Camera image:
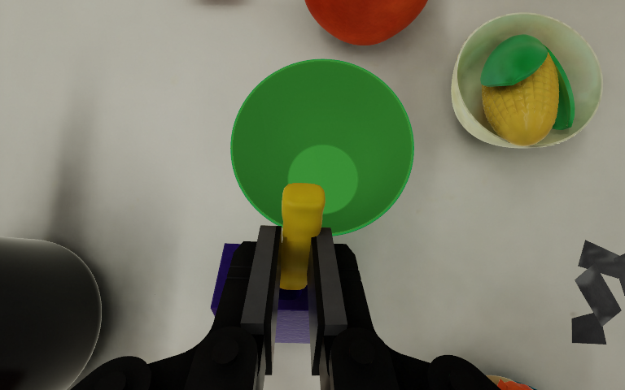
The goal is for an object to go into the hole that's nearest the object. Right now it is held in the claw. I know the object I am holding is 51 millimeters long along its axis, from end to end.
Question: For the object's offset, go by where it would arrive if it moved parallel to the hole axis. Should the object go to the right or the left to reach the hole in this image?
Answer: The left
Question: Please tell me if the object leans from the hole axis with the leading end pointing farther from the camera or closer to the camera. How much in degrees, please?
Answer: Closer, 4°
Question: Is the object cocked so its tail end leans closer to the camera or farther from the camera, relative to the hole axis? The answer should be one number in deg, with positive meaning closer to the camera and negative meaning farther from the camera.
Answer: -4
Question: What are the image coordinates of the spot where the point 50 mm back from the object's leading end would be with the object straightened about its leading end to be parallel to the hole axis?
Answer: [301, 207]
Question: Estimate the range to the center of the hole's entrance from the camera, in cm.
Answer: 12.5 cm
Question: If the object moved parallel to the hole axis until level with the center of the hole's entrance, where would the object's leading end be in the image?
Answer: [291, 283]
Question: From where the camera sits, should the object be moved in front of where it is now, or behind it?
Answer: in front
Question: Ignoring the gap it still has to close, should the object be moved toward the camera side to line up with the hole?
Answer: Yes
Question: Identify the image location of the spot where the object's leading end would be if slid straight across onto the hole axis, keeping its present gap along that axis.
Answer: [285, 284]
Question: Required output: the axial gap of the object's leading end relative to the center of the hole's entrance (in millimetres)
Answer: 2.8 mm
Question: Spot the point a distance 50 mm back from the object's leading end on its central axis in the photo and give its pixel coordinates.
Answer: [303, 197]
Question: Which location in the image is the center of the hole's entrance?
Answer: [285, 286]
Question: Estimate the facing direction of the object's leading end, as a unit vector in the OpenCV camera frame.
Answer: [-0.12, 0.68, 0.72]
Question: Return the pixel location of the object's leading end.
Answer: [291, 280]
